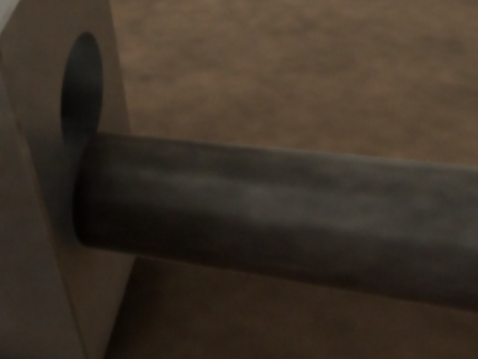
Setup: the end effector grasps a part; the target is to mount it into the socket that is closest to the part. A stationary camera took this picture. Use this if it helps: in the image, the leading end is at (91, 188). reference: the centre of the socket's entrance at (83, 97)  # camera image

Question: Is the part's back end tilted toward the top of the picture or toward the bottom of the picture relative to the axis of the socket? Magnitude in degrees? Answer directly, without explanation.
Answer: 1° down
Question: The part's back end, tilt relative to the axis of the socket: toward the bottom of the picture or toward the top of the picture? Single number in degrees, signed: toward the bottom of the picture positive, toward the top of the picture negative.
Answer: 1
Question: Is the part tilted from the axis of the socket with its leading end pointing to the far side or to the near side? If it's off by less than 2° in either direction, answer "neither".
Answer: neither
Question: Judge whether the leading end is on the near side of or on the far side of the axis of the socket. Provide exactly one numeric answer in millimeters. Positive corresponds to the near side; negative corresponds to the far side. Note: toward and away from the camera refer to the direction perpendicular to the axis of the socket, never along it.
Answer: -6.5
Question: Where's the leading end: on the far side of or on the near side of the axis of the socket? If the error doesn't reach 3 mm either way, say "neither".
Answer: far side
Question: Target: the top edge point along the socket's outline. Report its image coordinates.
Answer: (89, 31)
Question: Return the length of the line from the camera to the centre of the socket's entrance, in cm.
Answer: 12.9 cm
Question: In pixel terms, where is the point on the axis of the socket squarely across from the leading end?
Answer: (88, 97)
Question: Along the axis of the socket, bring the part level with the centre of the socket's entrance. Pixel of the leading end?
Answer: (87, 188)
